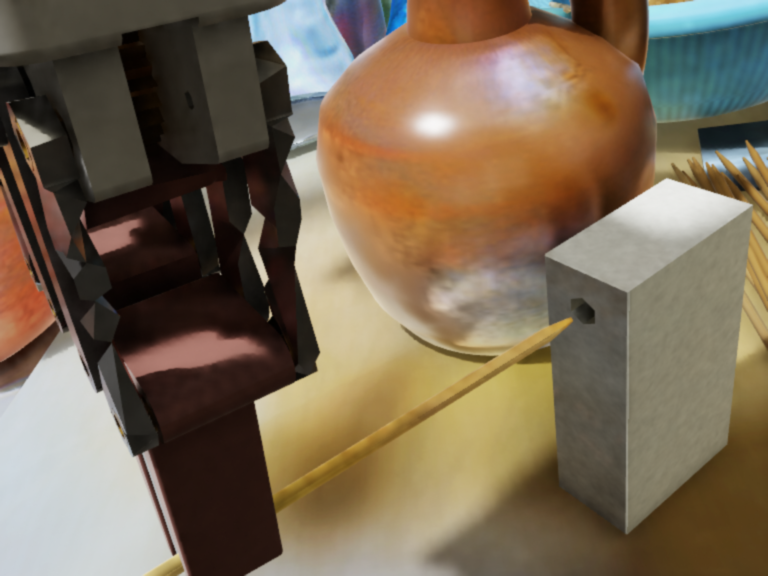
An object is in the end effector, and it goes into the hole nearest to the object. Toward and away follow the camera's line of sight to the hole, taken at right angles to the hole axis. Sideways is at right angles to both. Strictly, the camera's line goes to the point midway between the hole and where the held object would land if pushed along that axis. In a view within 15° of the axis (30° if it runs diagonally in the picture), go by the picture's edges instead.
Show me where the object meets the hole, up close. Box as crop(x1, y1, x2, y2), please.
crop(490, 240, 640, 390)
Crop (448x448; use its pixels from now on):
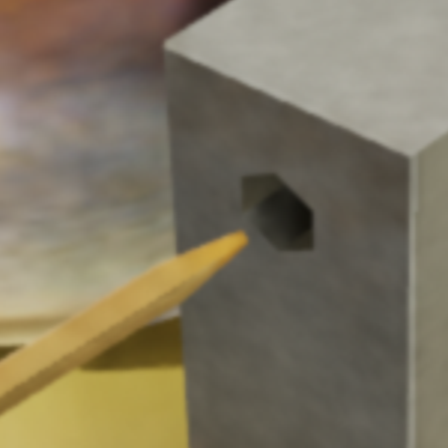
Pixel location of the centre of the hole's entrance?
(276, 212)
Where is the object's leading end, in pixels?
(242, 237)
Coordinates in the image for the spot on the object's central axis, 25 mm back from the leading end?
(37, 364)
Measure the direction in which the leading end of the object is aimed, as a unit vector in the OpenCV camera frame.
[0.82, -0.44, 0.38]
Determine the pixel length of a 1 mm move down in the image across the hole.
10.8
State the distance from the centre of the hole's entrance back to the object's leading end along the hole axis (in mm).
5.4 mm
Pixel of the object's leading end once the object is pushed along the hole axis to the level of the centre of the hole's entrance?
(281, 210)
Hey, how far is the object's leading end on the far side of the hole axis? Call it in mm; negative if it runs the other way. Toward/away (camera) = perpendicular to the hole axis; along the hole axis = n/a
-0.8
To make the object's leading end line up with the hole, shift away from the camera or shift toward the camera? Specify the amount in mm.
away, 0.8 mm
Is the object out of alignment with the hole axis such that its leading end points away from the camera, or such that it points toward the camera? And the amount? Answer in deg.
toward, 3 degrees
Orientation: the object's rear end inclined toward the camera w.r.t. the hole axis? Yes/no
no
